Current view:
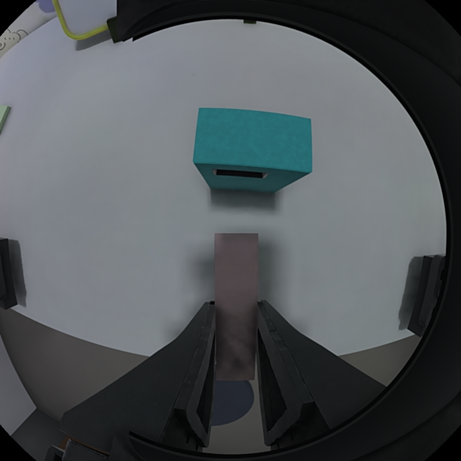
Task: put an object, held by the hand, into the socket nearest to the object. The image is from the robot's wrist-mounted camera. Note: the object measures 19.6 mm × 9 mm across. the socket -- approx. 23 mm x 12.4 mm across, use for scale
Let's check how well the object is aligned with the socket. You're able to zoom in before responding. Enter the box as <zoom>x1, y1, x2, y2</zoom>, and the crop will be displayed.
<zoom>110, 60, 370, 320</zoom>
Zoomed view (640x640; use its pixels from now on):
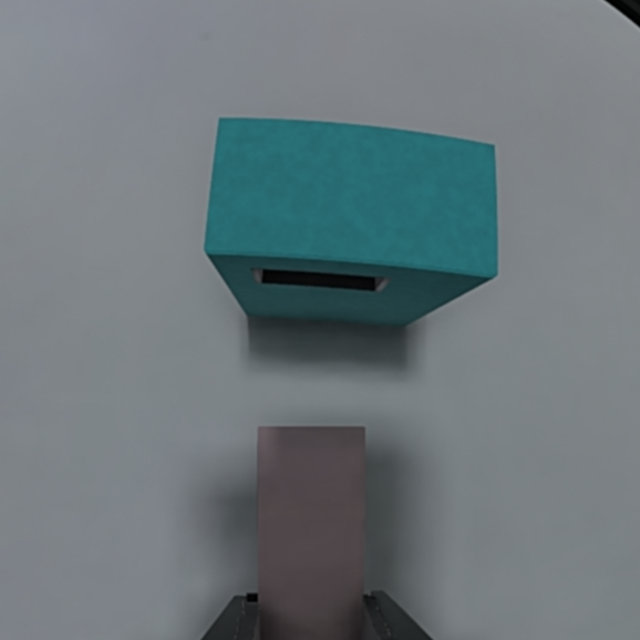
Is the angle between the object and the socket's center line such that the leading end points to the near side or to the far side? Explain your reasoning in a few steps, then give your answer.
Leading end at [311, 427]
30 mm back along its center line: [310, 583]
If it were straight, that would be at [300, 577]
The difference has a component of 6.9 px to the near side
At about 1.83 px/mm, that's 6.9 / 1.83 = 3.8 mm
Its back end leans asin(3.8 / 30) = 7° that way, so its leading end points to the far side
So: far side
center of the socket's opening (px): [319, 280]
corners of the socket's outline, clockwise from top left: [257, 269], [385, 278], [374, 291], [261, 283]
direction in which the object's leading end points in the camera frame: [0.00, -1.00, 0.07]
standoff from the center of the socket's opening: 28.1 mm
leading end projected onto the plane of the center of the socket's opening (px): [320, 281]
